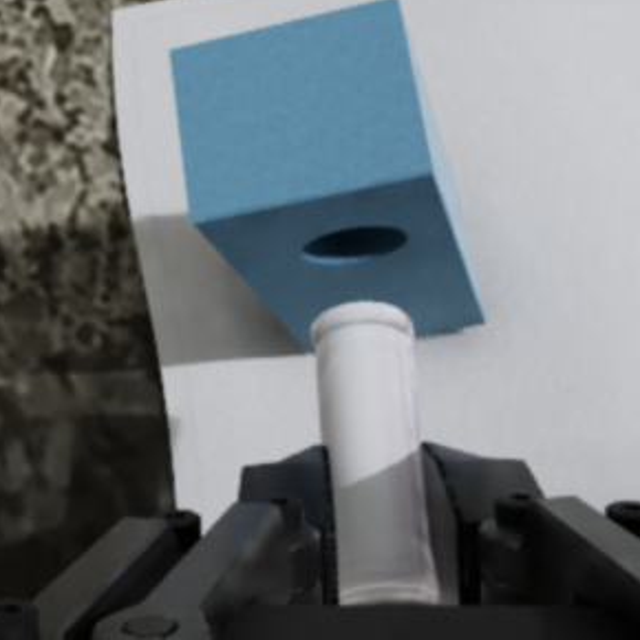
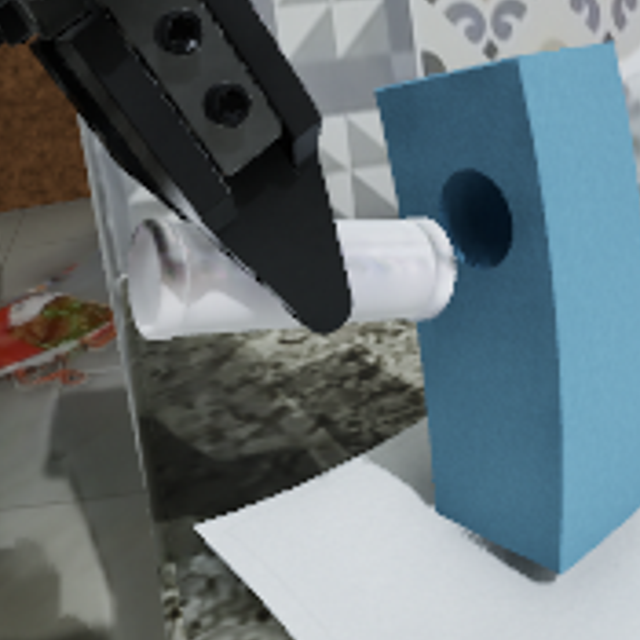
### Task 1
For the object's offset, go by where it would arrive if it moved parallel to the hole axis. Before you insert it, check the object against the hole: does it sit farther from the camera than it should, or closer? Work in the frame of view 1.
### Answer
Farther

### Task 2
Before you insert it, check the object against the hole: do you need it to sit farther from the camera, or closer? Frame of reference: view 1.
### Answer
Closer

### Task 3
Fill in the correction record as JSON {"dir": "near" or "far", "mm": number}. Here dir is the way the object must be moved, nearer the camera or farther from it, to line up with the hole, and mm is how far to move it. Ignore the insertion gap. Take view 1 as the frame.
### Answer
{"dir": "near", "mm": 6.2}

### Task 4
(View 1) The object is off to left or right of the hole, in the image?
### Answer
Left

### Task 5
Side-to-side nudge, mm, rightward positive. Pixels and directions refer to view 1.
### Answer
1.2 mm

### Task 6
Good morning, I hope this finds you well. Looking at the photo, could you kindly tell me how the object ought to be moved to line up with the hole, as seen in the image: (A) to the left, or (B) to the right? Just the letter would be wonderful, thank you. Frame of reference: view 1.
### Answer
B

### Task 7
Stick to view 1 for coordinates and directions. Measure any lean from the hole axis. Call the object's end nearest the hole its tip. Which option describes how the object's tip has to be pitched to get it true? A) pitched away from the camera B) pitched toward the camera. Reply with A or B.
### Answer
B

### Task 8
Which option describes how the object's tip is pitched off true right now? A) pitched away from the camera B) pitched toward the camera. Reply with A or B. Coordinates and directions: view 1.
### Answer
A

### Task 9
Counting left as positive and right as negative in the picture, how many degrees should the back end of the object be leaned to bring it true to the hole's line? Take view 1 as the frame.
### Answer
-4°

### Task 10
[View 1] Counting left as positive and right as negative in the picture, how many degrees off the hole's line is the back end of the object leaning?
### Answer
4°

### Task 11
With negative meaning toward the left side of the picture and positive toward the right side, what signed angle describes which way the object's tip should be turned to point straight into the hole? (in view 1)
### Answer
-4°
